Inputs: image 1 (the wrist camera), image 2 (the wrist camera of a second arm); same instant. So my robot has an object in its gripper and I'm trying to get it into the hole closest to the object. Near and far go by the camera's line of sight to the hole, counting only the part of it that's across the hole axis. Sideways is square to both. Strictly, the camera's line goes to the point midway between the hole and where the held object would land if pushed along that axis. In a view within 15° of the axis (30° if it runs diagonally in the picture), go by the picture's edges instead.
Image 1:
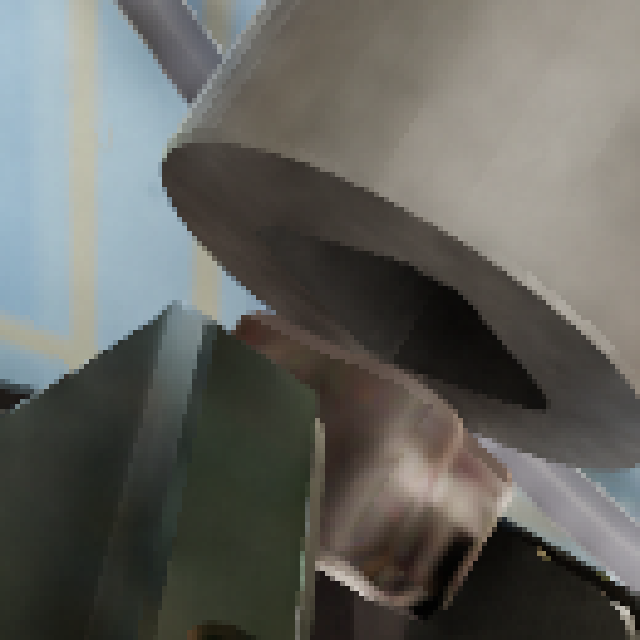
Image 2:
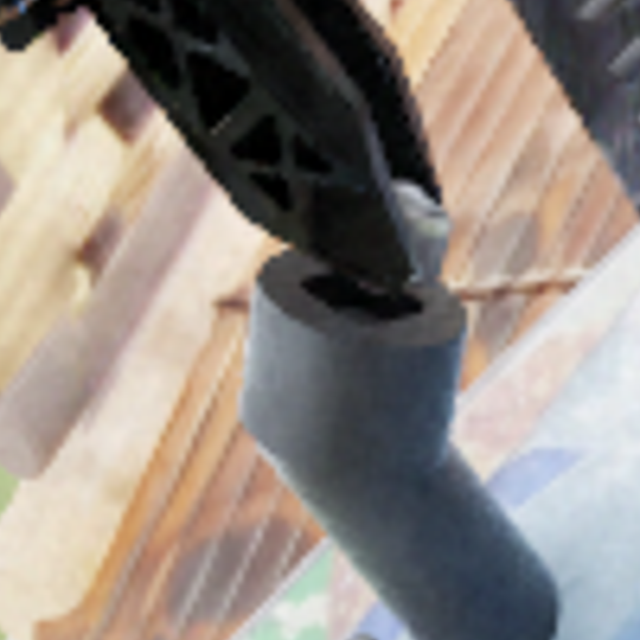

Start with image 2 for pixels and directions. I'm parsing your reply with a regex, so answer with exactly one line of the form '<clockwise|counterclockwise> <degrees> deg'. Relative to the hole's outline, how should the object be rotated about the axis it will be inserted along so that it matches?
counterclockwise 6 deg
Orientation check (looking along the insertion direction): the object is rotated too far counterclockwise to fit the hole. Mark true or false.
False
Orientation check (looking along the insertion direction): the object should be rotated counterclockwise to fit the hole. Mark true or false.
True
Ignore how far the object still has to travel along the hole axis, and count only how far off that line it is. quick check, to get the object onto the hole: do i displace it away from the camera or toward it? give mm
toward the camera, 1.8 mm
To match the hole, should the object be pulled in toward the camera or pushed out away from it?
Pulled in
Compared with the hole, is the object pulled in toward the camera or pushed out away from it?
Pushed out
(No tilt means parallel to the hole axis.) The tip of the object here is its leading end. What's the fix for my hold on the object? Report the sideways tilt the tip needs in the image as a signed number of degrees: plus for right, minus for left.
4°
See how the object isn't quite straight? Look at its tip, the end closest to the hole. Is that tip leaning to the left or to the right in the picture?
Left
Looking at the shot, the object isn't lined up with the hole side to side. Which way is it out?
Right
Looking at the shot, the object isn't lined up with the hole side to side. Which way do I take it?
Left
